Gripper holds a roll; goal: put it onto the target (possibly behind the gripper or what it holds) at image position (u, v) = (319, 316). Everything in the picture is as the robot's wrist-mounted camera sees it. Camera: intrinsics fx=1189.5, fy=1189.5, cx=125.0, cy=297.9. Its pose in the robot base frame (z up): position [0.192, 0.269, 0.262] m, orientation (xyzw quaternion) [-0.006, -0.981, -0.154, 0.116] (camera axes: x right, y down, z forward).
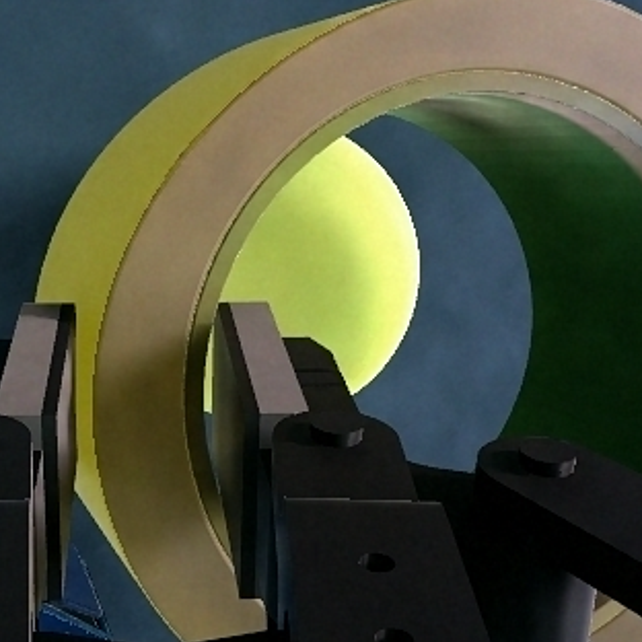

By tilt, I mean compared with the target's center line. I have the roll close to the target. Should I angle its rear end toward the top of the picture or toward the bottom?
Bottom
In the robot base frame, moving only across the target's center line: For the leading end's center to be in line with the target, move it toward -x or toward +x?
-x
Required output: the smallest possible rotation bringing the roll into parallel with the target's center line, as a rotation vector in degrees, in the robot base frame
[-11, 0, 0]
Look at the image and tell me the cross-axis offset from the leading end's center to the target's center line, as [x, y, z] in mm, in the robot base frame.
[-5.3, 4.5, 0.0]
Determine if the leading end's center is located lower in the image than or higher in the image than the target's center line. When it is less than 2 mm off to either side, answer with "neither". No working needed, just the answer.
Higher
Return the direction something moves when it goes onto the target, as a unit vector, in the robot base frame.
[0.00, 0.00, -1.00]
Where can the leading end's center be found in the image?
[333, 328]
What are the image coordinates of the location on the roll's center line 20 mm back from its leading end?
[384, 345]
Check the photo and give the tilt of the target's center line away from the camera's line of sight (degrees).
29 degrees
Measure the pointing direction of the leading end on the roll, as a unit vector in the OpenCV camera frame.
[-0.22, -0.11, 0.97]
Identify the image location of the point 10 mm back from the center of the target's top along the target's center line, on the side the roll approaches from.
[340, 334]
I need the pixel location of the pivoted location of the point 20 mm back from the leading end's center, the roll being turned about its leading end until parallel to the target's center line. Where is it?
[383, 369]
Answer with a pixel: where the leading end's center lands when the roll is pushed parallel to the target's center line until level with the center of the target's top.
[294, 295]
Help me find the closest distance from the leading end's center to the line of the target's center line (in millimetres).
7.0 mm
